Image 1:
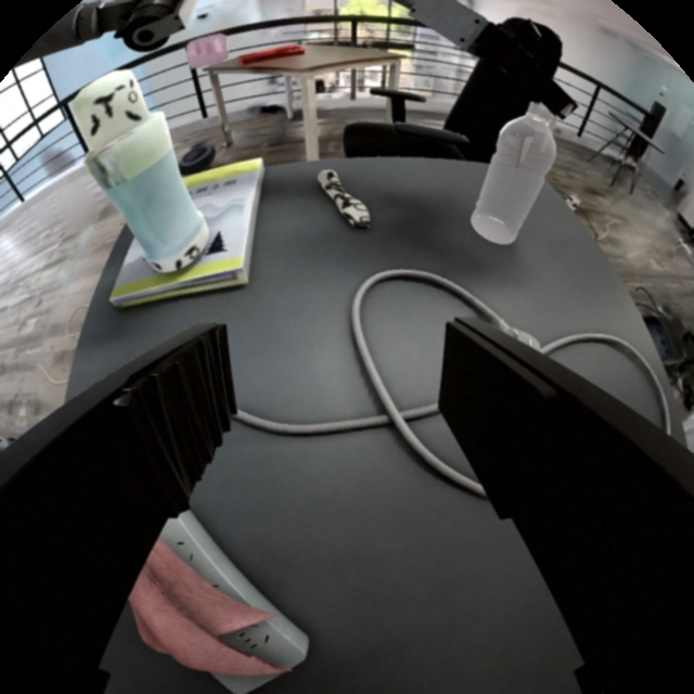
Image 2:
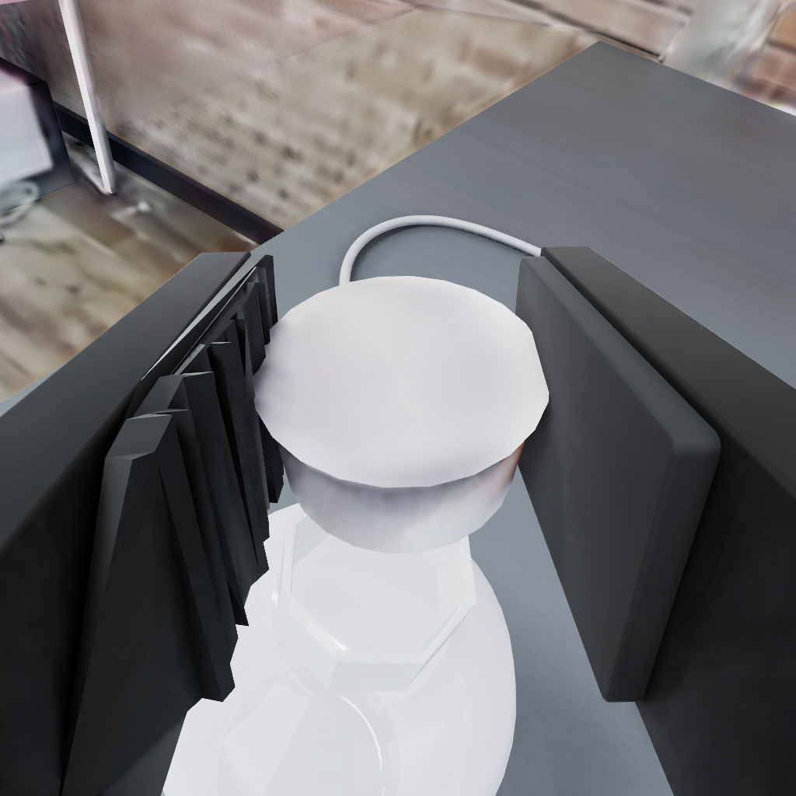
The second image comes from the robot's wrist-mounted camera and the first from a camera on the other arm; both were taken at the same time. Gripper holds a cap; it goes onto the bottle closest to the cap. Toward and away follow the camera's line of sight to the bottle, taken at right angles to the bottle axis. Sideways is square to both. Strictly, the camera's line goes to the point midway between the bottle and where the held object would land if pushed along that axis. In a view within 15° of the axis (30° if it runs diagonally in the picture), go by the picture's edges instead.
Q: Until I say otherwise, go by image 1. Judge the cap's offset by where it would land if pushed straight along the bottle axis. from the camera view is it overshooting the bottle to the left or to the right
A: to the right
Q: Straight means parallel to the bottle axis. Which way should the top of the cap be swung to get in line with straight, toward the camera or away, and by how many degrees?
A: Toward the camera, 9°
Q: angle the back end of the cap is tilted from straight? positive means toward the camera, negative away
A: -9°
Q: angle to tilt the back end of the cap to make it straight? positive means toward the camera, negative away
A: +9°
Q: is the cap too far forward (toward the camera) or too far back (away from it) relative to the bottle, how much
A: too far forward, 5.6 mm
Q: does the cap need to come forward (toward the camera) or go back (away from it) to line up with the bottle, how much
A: back, 5.6 mm
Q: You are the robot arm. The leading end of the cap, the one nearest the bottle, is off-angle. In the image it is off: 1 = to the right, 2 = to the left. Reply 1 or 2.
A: 2
